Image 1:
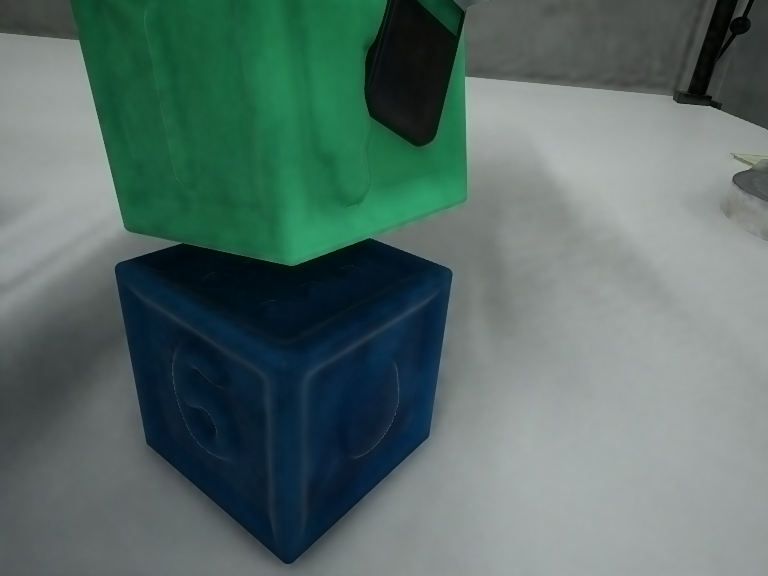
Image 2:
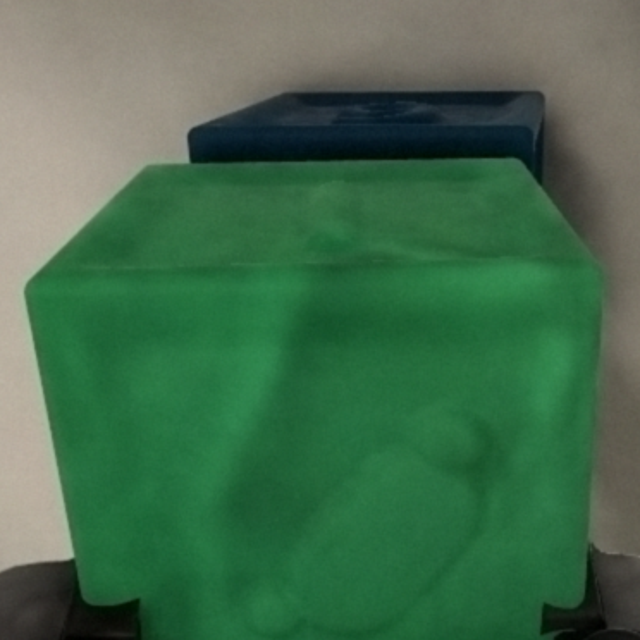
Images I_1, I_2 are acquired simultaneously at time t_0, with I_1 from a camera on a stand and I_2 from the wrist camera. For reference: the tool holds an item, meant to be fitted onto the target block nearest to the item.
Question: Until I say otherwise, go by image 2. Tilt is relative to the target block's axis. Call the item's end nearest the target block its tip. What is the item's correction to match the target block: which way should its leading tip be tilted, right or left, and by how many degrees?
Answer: Right, 12 degrees
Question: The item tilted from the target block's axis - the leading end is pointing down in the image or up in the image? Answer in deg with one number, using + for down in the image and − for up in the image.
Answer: -1
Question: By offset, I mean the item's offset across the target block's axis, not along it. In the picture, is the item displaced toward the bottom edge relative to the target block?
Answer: Yes
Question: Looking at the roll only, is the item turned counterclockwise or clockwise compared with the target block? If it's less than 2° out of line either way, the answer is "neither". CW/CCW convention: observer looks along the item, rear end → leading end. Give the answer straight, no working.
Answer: neither
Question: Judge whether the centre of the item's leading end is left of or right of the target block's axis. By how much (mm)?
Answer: Left, 1 mm
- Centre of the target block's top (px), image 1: [290, 265]
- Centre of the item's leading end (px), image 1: [300, 217]
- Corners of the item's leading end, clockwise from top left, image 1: [122, 233], [304, 189], [470, 203], [292, 270]
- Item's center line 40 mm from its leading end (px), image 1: [276, 17]
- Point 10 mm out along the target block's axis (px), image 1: [290, 224]
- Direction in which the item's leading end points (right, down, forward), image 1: [0.07, 0.94, 0.34]
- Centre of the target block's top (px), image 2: [362, 297]
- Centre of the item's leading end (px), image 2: [344, 333]
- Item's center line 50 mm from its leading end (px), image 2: [333, 506]
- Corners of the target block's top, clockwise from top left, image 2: [181, 126], [533, 126], [528, 452], [219, 439]
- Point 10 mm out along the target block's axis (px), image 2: [349, 317]
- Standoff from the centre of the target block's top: 11 mm
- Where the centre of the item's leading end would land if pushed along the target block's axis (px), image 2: [359, 310]
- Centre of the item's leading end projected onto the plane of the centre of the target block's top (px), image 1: [300, 262]
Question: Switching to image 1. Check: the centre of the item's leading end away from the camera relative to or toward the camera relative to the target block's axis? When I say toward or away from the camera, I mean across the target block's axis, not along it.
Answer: Away
